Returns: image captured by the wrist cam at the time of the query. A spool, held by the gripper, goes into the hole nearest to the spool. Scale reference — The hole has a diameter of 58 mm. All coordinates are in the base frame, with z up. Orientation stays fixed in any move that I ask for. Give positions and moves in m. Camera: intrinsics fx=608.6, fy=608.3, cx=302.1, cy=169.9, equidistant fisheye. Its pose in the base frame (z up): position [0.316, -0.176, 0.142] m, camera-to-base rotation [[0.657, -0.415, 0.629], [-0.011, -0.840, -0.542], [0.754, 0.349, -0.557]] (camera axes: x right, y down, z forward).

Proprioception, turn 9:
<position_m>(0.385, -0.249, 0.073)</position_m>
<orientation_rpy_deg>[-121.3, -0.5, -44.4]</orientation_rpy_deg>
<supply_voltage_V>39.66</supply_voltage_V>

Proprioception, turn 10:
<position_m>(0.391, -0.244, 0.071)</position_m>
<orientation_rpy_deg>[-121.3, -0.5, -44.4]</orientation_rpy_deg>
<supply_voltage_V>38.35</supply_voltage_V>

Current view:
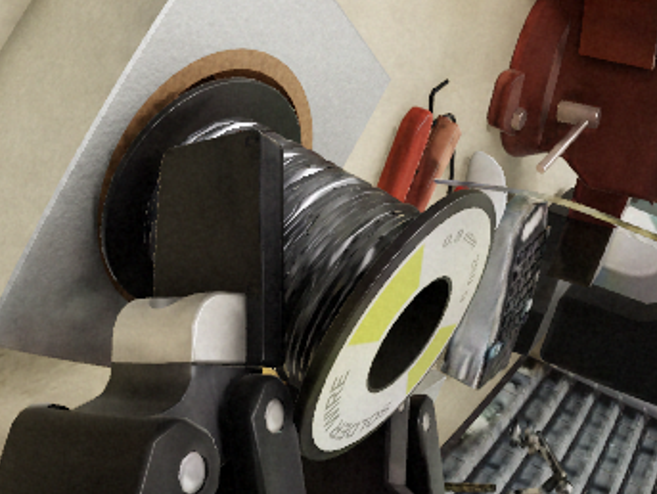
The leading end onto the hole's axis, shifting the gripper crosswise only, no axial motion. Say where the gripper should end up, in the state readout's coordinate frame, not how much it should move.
(0.398, -0.248, 0.071)
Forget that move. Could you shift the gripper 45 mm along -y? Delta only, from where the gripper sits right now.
(0.000, -0.045, 0.000)
